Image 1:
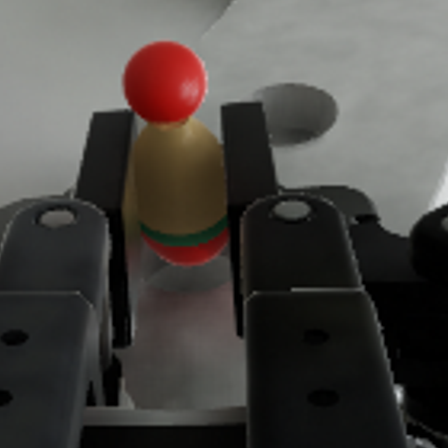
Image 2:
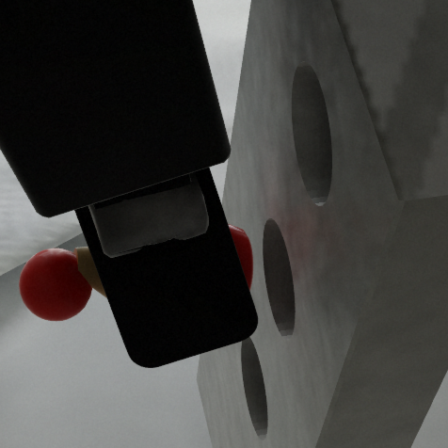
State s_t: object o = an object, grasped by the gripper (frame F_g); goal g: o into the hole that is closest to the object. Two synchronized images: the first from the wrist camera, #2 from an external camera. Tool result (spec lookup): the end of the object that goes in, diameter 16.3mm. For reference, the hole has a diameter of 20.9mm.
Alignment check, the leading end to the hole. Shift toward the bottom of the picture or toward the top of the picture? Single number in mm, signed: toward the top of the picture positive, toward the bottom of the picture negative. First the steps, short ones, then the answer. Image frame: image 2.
Leading end at (244, 266), hole at (278, 279)
Gap along the axis ≈ 5.7 mm
Pushed straight in, it lands at (277, 261)
Its miss has a component of 18.0 px toward the top of the picture
Scale that way ≈ 5.89 px/mm
Offset = 18.0 / 5.89 = 3.1 mm
So: -3.1
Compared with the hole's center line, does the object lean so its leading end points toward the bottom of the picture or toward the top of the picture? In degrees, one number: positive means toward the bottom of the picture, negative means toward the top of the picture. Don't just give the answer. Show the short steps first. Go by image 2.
Leading end at (244, 266)
30 mm back along its center line: (68, 266)
If it were straight, that would be at (69, 292)
The difference has a component of 25.1 px toward the top of the picture
At about 6.05 px/mm, that's 25.1 / 6.05 = 4.1 mm
Its tail end leans asin(4.1 / 30) = 8° that way, so its leading end points toward the bottom of the picture
So: 8
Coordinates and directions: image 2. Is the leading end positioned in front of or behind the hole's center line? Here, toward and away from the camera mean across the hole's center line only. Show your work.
Image 2: leading end at (244, 266), hole at (278, 279)
Image 1: leading end at (190, 237), hole at (192, 248)
Let g be the gap along the axis, d the offset away from image 2's camera, and s the offset downward in image 2
s ≈ -3.1 mm
In image 2 it looks 5.2 mm out along the axis: 0.98 g + 0.22 d = 5.2
In image 1 it looks -0.1 mm across the axis (right is positive): 0.9 d - 0.45 s = -0.1
Solving: g = 5.7 mm, d = -1.7 mm
So: In front
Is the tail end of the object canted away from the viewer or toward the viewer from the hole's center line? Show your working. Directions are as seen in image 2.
If it were straight, the object would be seen about 79° from end-on
It's seen about 75° from end-on
Its tail end leans 79 - 75 = 4° toward the viewer, so its leading end points away from the viewer
So: Toward
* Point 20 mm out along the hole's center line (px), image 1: (177, 157)
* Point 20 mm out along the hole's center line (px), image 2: (163, 296)
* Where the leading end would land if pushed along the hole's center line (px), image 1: (194, 262)
